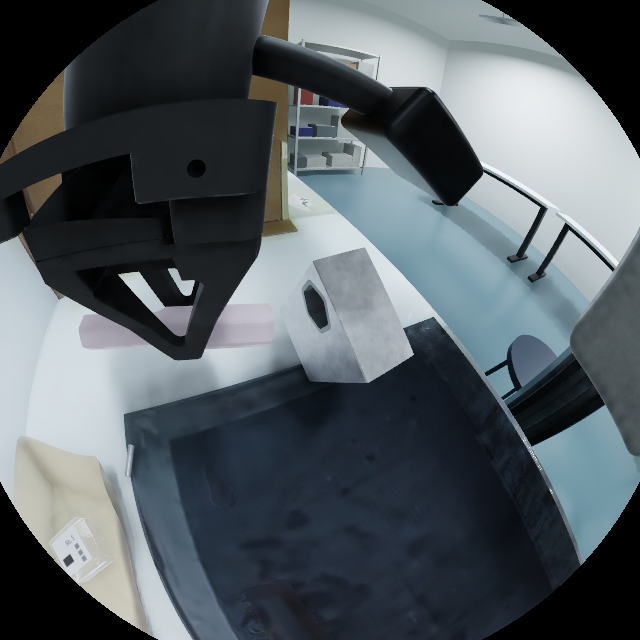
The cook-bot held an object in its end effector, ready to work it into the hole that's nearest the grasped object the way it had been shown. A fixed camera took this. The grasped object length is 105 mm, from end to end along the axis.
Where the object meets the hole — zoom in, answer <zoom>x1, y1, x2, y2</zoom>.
<zoom>120, 250, 360, 490</zoom>
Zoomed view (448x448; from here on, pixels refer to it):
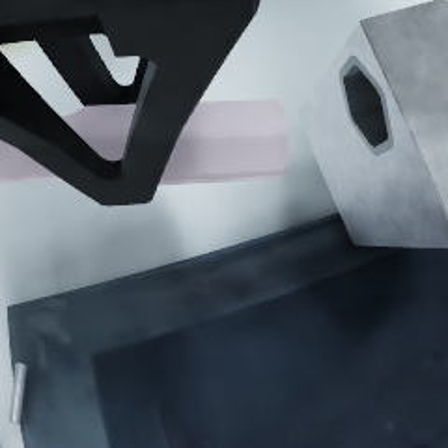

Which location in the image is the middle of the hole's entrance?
(364, 107)

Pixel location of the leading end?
(282, 139)

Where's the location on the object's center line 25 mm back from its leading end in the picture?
(191, 143)

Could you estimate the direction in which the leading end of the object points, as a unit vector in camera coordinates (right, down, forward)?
[0.94, -0.04, 0.35]

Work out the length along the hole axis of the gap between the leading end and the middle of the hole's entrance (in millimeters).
26.4 mm

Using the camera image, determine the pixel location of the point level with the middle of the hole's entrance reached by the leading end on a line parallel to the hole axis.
(365, 108)

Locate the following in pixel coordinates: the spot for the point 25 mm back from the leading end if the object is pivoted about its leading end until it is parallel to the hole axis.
(197, 173)

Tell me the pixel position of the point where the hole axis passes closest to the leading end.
(281, 138)

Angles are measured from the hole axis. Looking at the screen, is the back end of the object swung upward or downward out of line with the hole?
upward

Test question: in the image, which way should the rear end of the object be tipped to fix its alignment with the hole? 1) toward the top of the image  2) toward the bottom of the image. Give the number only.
2

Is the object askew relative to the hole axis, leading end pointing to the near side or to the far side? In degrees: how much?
Near side, 2°

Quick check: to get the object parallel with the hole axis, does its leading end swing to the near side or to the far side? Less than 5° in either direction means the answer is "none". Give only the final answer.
none

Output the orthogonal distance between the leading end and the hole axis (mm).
0.7 mm
